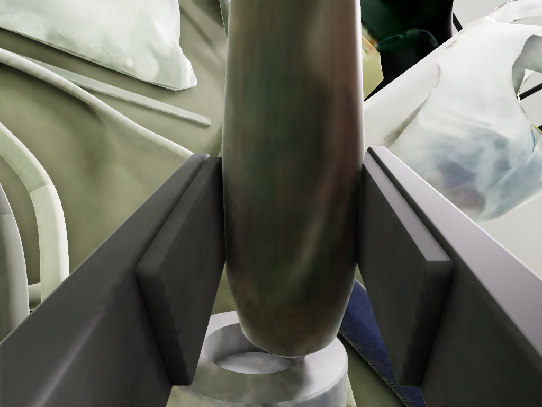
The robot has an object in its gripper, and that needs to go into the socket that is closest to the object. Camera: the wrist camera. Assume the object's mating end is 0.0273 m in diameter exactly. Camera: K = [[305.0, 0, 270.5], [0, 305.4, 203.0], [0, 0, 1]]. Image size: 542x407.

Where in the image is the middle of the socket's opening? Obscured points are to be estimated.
x=255, y=343
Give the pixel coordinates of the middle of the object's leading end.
x=288, y=341
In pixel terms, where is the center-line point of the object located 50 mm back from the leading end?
x=291, y=157
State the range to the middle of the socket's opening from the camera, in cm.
9.6 cm
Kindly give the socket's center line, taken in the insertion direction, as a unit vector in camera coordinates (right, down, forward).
[-0.03, 1.00, 0.03]
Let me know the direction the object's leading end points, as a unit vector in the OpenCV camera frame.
[0.00, 0.96, 0.28]
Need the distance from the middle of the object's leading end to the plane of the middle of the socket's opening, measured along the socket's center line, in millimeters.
2.7 mm
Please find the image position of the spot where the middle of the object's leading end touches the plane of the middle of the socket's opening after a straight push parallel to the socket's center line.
x=288, y=350
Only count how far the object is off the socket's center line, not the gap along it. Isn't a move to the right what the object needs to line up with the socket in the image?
No
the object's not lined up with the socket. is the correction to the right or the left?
to the left
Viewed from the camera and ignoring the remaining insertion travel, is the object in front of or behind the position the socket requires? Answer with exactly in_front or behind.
in_front
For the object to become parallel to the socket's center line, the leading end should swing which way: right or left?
Left
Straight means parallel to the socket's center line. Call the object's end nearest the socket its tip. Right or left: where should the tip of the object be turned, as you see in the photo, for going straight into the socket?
left
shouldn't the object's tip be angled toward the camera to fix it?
yes
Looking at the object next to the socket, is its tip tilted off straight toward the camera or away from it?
Its tip is tilted off away from the camera.
